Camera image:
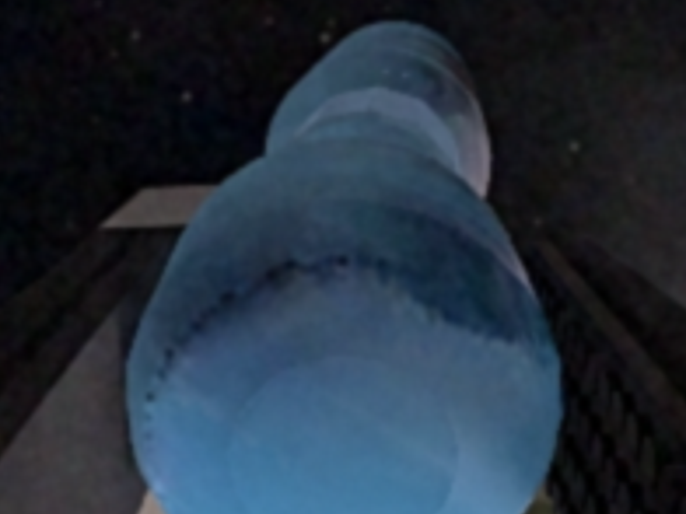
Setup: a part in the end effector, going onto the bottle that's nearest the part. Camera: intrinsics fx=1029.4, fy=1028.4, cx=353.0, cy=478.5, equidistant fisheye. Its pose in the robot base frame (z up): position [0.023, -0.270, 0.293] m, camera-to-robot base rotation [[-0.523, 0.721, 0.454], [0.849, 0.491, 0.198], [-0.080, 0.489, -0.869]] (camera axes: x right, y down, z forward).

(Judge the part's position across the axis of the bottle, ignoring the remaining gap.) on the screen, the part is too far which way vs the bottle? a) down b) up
b

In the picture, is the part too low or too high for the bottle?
It's too high in the picture.

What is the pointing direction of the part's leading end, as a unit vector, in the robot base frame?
[0.03, -0.08, -1.00]

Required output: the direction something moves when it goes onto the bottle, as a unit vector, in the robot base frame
[0.00, 0.00, -1.00]
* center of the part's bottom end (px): (344, 313)
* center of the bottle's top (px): (364, 208)
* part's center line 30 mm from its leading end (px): (343, 446)
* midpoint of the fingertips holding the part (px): (344, 328)
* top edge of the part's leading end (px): (344, 136)
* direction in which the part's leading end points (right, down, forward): [0.00, -0.50, 0.86]

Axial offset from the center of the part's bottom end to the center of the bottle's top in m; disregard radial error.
Can't tell exactly when looking along the axis: roughly 0.050 to 0.068 m. A side view would help.
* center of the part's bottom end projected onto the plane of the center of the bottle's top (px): (377, 186)
